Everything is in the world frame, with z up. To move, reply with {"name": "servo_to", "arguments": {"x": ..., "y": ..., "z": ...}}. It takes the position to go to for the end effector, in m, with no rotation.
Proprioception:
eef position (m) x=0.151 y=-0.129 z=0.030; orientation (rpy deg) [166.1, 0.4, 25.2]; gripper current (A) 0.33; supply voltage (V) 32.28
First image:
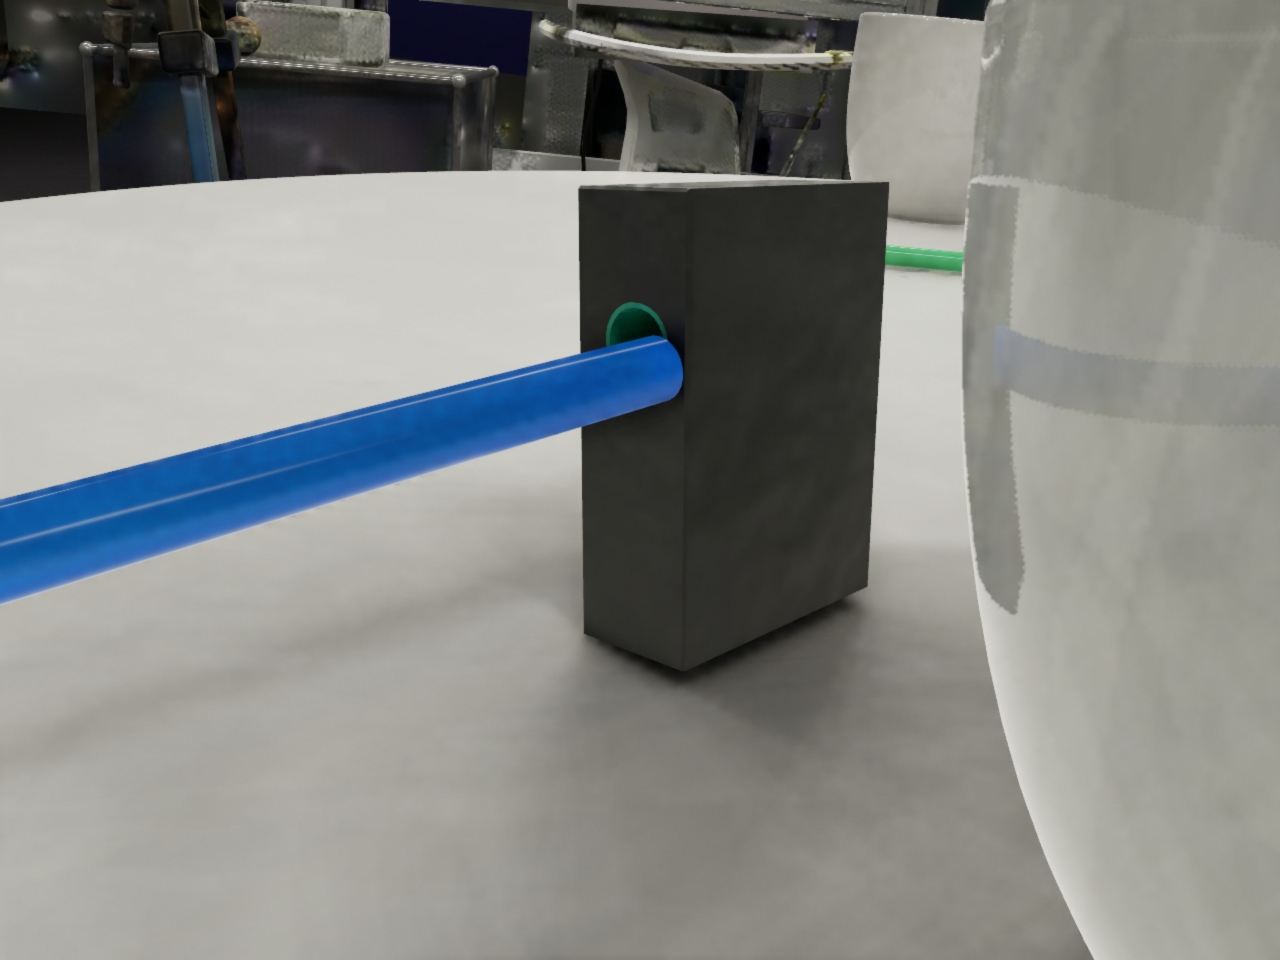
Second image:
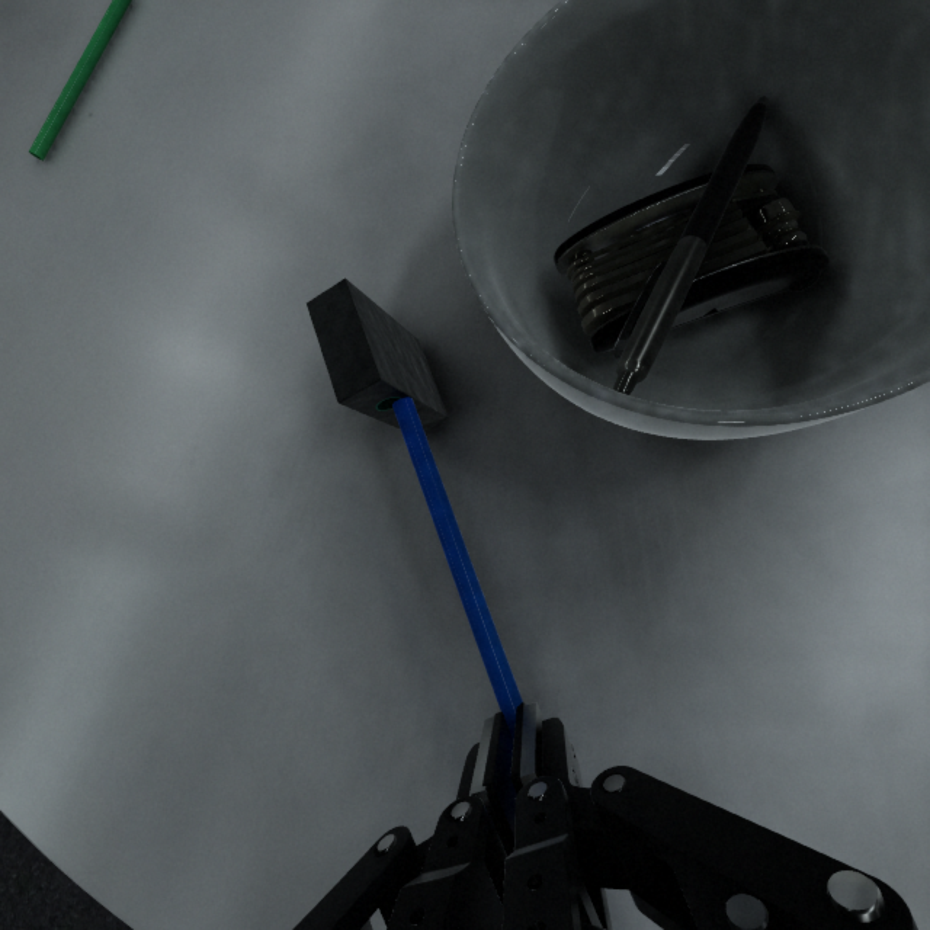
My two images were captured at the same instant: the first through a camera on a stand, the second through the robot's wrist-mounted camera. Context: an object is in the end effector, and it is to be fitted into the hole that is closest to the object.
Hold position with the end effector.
{"name": "servo_to", "arguments": {"x": 0.151, "y": -0.129, "z": 0.030}}

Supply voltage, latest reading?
32.28 V
